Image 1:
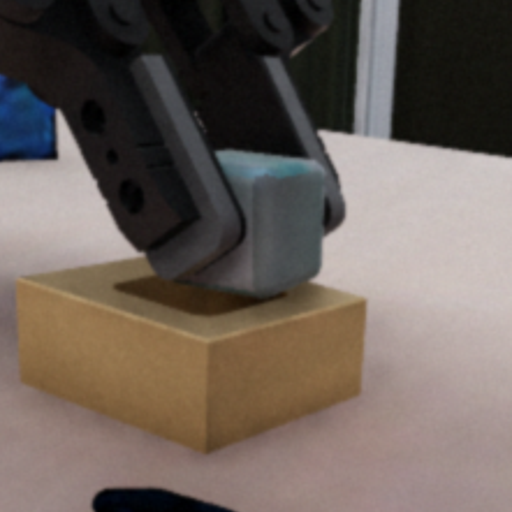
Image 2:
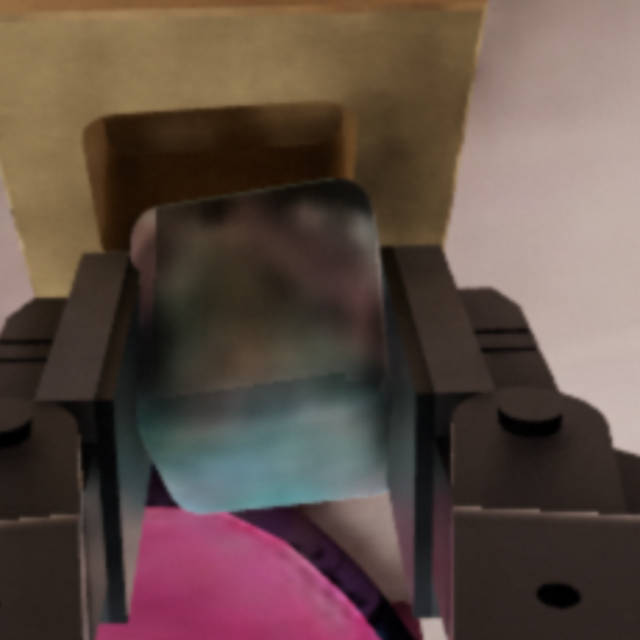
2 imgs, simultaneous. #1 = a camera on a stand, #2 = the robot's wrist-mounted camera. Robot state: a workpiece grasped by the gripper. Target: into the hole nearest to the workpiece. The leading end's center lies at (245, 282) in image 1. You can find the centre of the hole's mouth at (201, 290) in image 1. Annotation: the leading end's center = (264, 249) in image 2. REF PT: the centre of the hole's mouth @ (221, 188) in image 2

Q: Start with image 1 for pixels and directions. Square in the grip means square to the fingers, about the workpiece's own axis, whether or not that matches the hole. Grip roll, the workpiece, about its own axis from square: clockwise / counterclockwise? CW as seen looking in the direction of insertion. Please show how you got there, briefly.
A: Across its leading end, its midline runs from (192, 273) to (299, 290)
Square in the fingers, that would run from (199, 271) to (293, 292)
So it's rolled about 9° counterclockwise
=> Counterclockwise
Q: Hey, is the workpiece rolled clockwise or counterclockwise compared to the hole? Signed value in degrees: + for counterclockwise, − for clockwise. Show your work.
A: Across its leading end, its midline runs from (192, 273) to (299, 290)
Matched to the hole, that would run from (199, 271) to (293, 292)
So it's rolled about 9° counterclockwise
=> +9
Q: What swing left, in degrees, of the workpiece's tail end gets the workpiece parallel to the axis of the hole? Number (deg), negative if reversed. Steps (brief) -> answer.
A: Leading end at (245, 282)
20 mm back along its center line: (244, 185)
If it were straight, that would be at (248, 186)
The difference has a component of 4.1 px left
At about 5.07 px/mm, that's 4.1 / 5.07 = 0.8 mm
Its tail end leans asin(0.8 / 20) = 2° that way, so its leading end points right
=> -2
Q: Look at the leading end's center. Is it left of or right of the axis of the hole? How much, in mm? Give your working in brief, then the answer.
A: Leading end at (245, 282), hole at (201, 290)
Gap along the axis ≈ 2.9 mm
Pushed straight in, it lands at (244, 295)
Its miss has a component of 43.5 px right
Scale that way ≈ 4.91 px/mm
Offset = 43.5 / 4.91 = 8.9 mm
=> Right, 8.9 mm
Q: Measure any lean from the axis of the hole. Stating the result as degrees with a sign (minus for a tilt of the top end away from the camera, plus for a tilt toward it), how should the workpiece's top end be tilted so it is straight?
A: +2°
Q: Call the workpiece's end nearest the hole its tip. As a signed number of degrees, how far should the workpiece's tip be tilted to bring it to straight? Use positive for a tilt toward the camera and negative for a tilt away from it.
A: -2°
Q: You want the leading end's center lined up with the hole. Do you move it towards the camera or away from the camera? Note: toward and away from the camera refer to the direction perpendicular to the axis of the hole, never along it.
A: Away
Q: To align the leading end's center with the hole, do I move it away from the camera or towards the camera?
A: Away
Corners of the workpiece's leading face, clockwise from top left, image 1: (156, 283), (226, 263), (328, 280), (267, 302)
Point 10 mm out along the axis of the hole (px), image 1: (202, 243)
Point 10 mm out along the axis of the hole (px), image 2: (222, 268)
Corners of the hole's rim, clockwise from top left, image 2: (74, 107), (359, 100), (348, 257), (104, 262)
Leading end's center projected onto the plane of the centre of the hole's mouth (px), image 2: (264, 227)
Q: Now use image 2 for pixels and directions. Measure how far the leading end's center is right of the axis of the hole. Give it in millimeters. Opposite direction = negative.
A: +4.6
